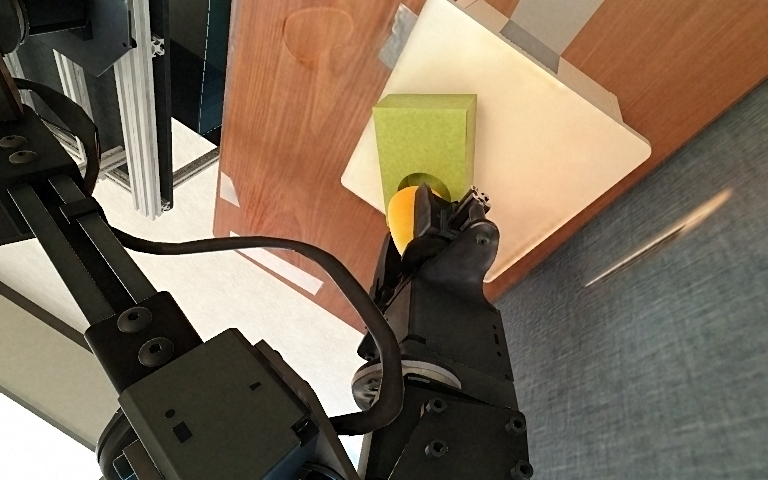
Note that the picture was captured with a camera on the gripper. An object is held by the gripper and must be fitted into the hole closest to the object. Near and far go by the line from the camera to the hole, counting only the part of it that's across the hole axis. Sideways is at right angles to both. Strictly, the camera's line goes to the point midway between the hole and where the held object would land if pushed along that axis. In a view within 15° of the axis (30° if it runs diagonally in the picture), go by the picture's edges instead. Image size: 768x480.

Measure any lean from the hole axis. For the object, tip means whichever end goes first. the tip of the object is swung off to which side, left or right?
left

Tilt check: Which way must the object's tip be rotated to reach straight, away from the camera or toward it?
The tip must be rotated 8° toward the camera.

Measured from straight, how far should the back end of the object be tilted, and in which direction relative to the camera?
8°, away from the camera

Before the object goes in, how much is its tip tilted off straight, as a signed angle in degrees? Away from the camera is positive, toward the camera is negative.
+8°
